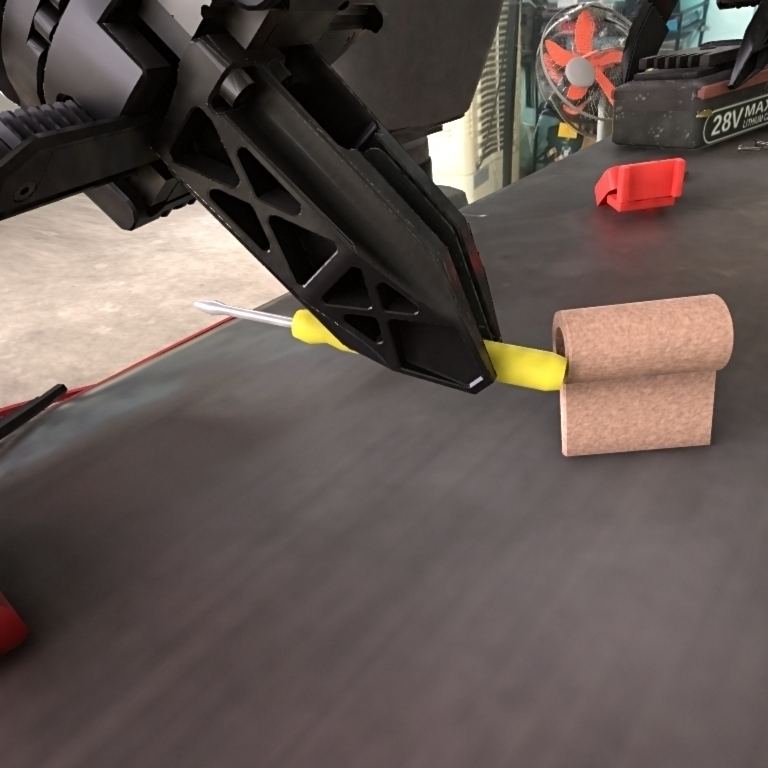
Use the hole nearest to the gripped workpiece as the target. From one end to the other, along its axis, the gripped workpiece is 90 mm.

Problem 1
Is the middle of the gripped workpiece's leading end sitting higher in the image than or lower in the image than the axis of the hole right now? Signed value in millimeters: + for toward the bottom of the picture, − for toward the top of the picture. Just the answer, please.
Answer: 6

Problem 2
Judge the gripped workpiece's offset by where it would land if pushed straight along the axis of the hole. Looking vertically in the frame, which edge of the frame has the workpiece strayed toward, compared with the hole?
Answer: The bottom edge

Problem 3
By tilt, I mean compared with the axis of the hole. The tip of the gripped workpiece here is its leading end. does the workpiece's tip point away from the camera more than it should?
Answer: no

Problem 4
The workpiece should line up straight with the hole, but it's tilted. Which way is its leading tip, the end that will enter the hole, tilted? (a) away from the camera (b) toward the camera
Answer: b

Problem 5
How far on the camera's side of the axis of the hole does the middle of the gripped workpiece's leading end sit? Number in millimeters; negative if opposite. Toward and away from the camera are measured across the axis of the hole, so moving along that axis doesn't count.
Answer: 7

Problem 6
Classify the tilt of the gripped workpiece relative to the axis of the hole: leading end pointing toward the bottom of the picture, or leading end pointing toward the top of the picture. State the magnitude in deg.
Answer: down, 17°

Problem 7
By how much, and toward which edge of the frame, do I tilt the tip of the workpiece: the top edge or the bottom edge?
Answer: 17° toward the top edge

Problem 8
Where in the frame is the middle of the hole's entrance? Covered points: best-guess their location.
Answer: (560, 347)

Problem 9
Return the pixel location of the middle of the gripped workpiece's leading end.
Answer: (563, 374)

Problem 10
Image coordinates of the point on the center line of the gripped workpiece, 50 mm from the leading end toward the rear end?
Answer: (344, 332)

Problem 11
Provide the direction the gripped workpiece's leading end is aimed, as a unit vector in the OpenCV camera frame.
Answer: [0.95, 0.20, -0.24]

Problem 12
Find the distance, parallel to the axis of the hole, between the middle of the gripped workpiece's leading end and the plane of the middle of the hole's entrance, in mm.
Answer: 1 mm

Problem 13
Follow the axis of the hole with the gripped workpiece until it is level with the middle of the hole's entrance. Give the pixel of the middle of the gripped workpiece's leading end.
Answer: (569, 373)

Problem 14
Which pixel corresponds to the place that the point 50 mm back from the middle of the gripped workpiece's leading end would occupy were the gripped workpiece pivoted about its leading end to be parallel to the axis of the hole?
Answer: (333, 396)

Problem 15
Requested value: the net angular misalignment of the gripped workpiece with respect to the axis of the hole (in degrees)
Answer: 19°

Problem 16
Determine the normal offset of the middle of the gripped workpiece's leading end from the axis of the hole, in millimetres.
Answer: 9 mm
